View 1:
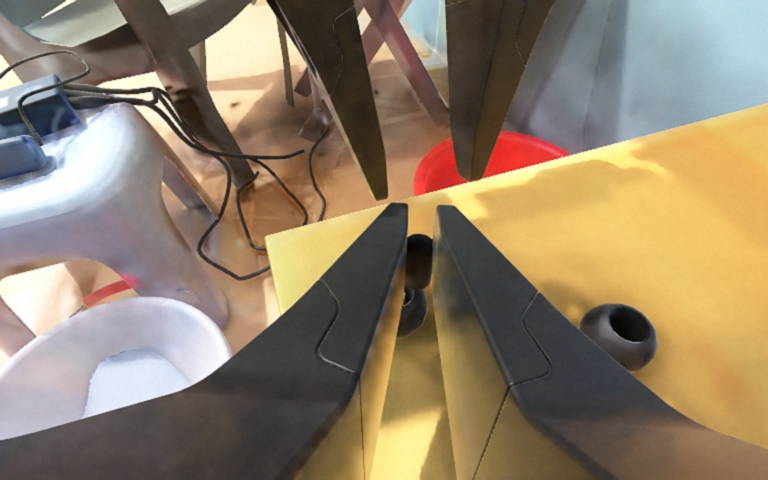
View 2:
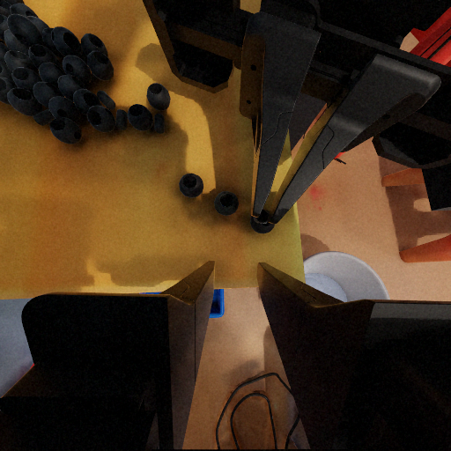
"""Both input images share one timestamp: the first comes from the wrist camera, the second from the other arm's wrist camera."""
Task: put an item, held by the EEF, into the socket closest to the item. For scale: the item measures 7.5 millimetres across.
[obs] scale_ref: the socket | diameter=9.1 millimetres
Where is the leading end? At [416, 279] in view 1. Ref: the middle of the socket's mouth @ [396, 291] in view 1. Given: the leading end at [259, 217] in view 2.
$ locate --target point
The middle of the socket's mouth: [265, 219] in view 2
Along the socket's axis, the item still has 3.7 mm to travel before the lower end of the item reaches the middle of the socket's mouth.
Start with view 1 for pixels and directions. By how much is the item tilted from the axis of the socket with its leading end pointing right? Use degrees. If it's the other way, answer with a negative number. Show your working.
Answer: Leading end at [416, 279]
10 mm back along its center line: [418, 251]
If it were straight, that would be at [418, 256]
The difference has a component of 0.3 px right
At about 4.19 px/mm, that's 0.3 / 4.19 = 0.1 mm
Its rear end leans asin(0.1 / 10) = 1° that way, so its leading end points left
Answer: -1
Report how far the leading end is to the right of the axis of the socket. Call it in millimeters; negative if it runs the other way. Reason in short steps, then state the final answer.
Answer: Leading end at [416, 279], socket at [396, 291]
Gap along the axis ≈ 3.7 mm
Pushed straight in, it lands at [415, 287]
Its miss has a component of 19.1 px right
Scale that way ≈ 3.78 px/mm
Offset = 19.1 / 3.78 = 5.1 mm
Answer: 5.1
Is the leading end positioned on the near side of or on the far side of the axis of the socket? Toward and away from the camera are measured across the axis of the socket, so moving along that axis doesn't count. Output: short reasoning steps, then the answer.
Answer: View 1: leading end at [416, 279], socket at [396, 291]
View 2: leading end at [259, 217], socket at [265, 219]
Let g be the gap along the axis, d the offset away from view 1's camera, and s the offset to the right in view 1
s ≈ 5.0 mm
In view 1 it looks 3.0 mm out along the axis: 0.52 g + 0.85 d - 0.04 s = 3.0
In view 2 it looks -2.5 mm out along the axis: 0.34 g - 0.8 d - 0.5 s = -2.5
Solving: g = 3.6 mm, d = 1.5 mm
Answer: far side
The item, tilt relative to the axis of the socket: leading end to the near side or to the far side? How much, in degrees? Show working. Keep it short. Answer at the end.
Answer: Leading end at [416, 279]
10 mm back along its center line: [418, 251]
If it were straight, that would be at [418, 256]
The difference has a component of 6.1 px to the far side
At about 3.32 px/mm, that's 6.1 / 3.32 = 1.8 mm
Its rear end leans asin(1.8 / 10) = 10° that way, so its leading end points to the near side
Answer: 10 degrees to the near side
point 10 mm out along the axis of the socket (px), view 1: [396, 269]
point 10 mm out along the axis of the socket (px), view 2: [269, 216]
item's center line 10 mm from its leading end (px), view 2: [261, 216]
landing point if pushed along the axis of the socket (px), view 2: [257, 218]
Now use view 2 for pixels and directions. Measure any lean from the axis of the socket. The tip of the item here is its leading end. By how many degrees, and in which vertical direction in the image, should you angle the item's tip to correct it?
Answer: 10° down
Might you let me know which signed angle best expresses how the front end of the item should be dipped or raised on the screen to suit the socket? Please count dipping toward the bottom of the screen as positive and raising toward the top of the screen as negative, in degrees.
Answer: +10°
